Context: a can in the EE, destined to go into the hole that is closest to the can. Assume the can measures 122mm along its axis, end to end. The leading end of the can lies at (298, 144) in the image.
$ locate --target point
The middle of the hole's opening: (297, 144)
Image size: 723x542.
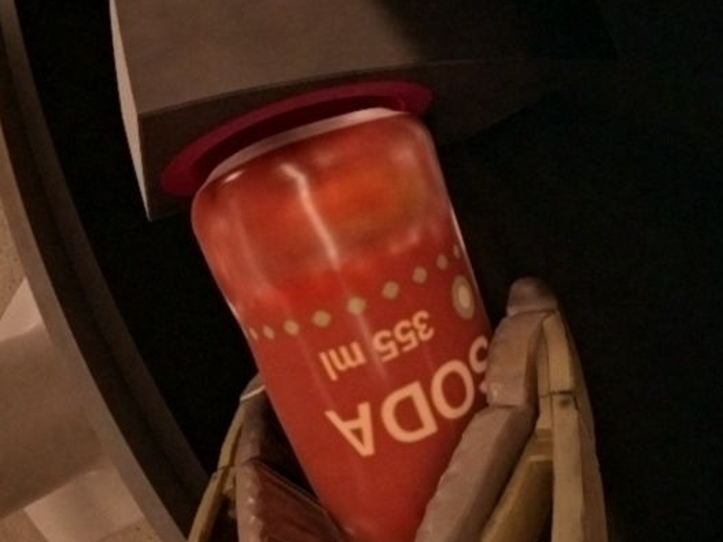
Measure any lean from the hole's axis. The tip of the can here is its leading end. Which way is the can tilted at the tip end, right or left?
Left

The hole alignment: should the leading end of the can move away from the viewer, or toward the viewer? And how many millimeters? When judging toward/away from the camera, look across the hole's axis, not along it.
Away, 16.0 mm

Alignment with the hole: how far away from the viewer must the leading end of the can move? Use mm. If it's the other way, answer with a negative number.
16.0

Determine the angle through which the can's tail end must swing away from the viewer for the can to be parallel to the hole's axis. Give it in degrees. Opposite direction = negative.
-4

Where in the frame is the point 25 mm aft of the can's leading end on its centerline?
(331, 232)

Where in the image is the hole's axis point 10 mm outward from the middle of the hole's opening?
(307, 175)

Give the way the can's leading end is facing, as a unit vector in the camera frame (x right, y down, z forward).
[-0.35, -0.92, -0.19]

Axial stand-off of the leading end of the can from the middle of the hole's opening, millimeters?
4.4 mm

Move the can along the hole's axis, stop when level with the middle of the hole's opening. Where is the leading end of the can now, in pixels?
(293, 129)

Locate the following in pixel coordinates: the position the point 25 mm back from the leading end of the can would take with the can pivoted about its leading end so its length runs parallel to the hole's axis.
(327, 233)
